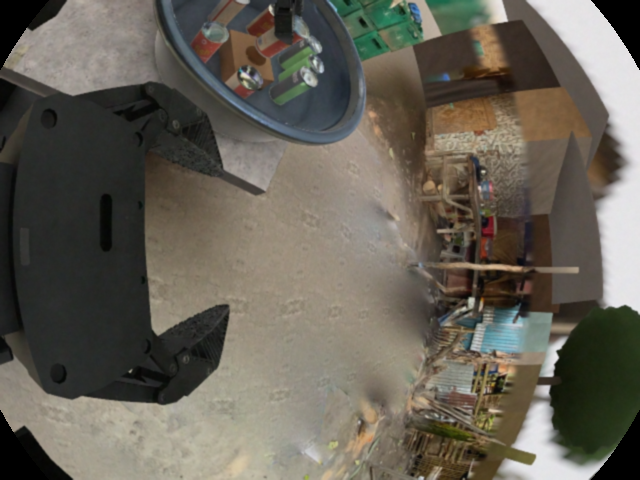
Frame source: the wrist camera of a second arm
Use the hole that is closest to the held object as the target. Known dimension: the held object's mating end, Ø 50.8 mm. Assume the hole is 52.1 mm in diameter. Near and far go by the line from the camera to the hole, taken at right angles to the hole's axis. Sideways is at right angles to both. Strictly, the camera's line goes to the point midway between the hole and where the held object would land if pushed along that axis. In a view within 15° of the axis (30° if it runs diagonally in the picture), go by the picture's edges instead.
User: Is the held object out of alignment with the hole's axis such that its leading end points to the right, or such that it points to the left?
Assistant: Left

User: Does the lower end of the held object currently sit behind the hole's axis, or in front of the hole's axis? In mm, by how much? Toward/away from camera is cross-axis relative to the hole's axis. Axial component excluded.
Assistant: Hard to tell from this view: somewhere between 22.0 mm in front and 8.0 mm in front. A closer look or another angle would help.
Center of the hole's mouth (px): (256, 55)
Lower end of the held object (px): (264, 47)
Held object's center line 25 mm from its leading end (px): (273, 41)
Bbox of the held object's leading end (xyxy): [254, 37, 273, 58]
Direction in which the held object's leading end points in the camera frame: [-0.82, 0.03, 0.57]
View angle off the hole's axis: 53°

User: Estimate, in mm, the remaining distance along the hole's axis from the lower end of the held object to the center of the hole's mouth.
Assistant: Hard to tell from this far: roughly 0 to 45 mm. A closer look would settle it.
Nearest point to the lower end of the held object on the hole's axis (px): (267, 46)
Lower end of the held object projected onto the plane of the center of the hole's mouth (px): (253, 56)
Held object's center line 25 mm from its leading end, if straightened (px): (272, 40)
